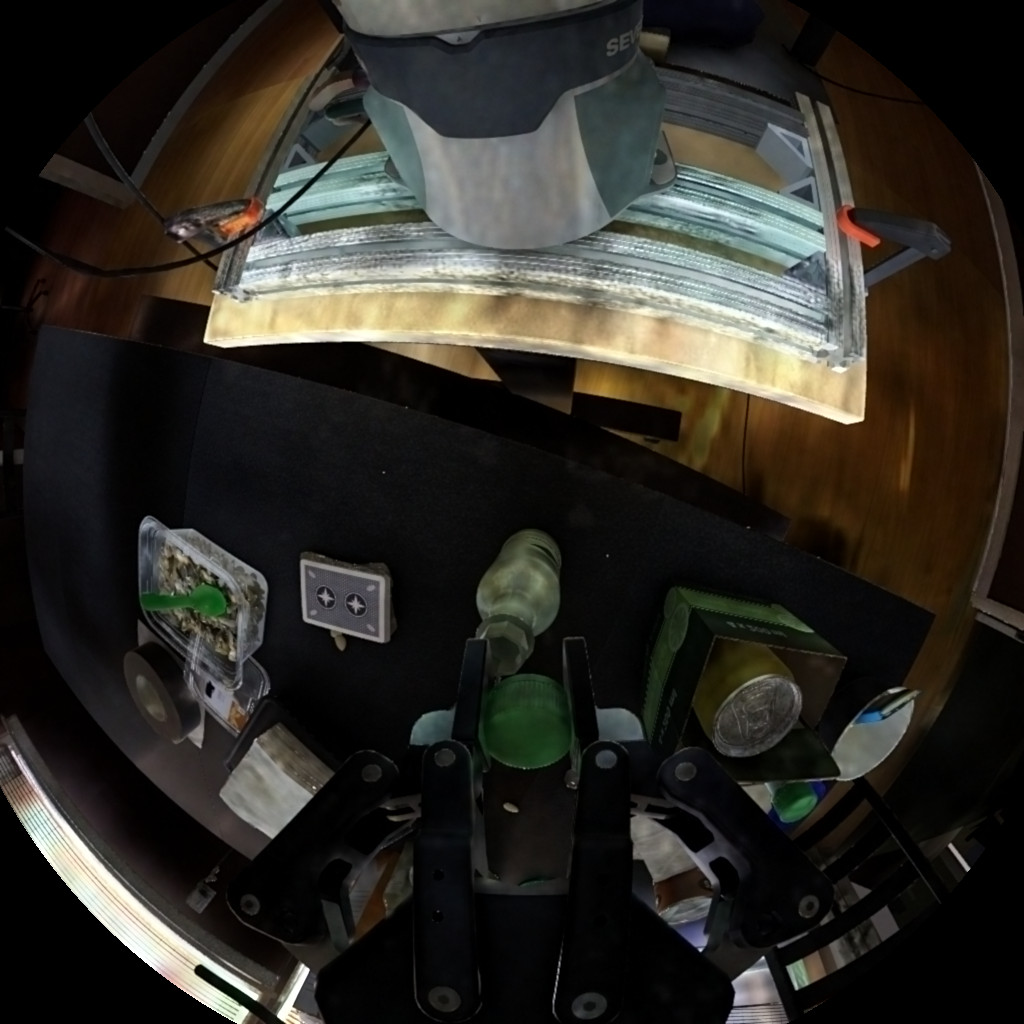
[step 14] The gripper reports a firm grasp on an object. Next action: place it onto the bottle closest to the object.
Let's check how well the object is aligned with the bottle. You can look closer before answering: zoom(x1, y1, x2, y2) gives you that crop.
zoom(440, 580, 640, 780)
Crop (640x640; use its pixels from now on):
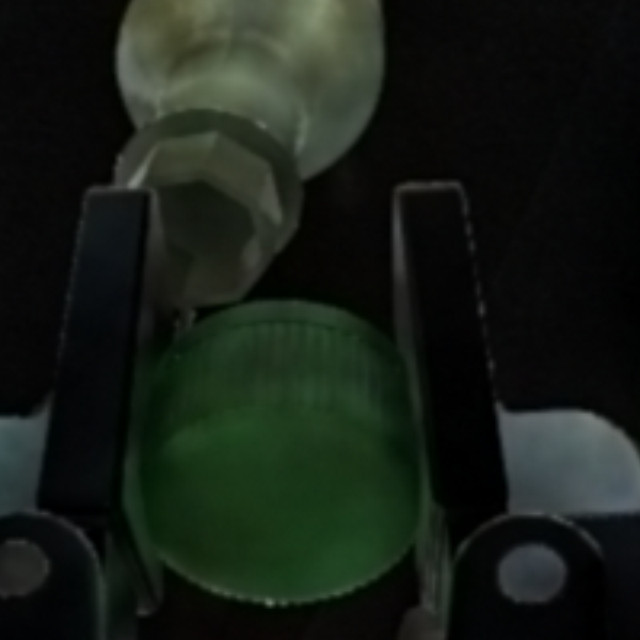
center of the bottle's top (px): (191, 240)
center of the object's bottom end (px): (283, 407)
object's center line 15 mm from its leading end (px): (279, 508)
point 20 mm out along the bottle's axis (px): (164, 321)
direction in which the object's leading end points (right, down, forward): [0.06, -0.18, 0.98]
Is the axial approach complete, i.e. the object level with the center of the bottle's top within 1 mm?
no
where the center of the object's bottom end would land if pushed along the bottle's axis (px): (312, 218)
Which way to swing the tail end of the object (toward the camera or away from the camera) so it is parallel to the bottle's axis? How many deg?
toward, 1°
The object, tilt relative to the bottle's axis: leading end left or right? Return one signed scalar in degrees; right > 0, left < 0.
-4
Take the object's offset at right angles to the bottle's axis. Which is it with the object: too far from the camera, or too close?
Too close to the camera, 7.3 mm.
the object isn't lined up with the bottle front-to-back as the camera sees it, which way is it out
forward, toward the camera
